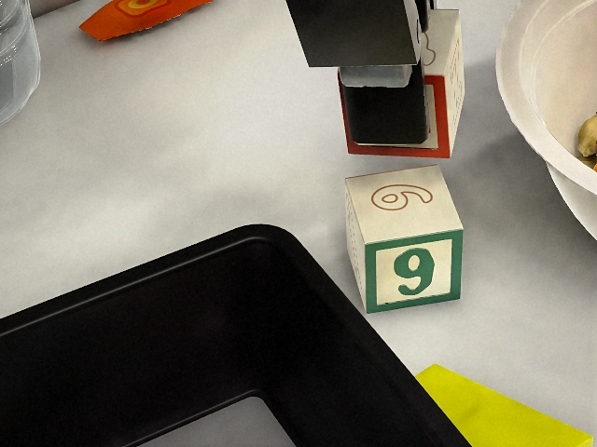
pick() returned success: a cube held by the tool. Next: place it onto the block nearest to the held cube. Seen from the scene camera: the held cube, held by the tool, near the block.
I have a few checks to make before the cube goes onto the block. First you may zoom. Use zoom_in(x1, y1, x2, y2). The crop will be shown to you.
zoom_in(270, 20, 520, 270)
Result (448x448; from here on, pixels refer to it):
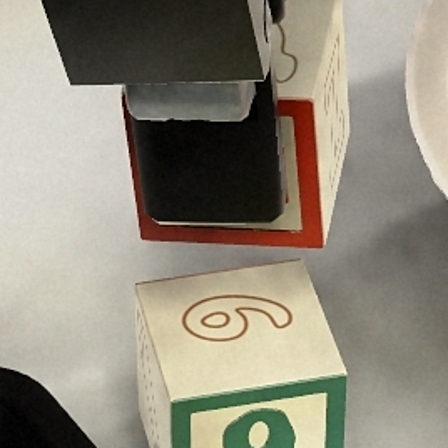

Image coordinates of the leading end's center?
(247, 184)

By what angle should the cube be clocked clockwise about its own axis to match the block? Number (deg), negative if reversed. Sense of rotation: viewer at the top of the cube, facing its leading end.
-22

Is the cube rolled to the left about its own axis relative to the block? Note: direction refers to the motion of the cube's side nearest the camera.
yes

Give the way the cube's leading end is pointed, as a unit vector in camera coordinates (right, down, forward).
[0.13, 0.72, 0.68]

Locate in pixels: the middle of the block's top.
(238, 327)

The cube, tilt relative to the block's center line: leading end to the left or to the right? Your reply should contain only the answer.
right

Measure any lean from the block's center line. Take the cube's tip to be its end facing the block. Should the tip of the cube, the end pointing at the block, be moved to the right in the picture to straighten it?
No

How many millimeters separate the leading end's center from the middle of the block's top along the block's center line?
24.7 mm

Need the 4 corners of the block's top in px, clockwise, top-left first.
(132, 281), (303, 256), (349, 374), (169, 402)

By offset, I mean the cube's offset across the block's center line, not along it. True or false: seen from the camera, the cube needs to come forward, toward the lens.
True

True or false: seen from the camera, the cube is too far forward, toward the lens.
False

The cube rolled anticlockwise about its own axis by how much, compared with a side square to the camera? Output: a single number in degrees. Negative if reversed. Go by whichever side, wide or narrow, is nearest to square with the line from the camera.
-13

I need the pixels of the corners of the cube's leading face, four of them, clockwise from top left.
(174, 123), (350, 128), (324, 249), (140, 241)

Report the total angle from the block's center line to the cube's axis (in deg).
5
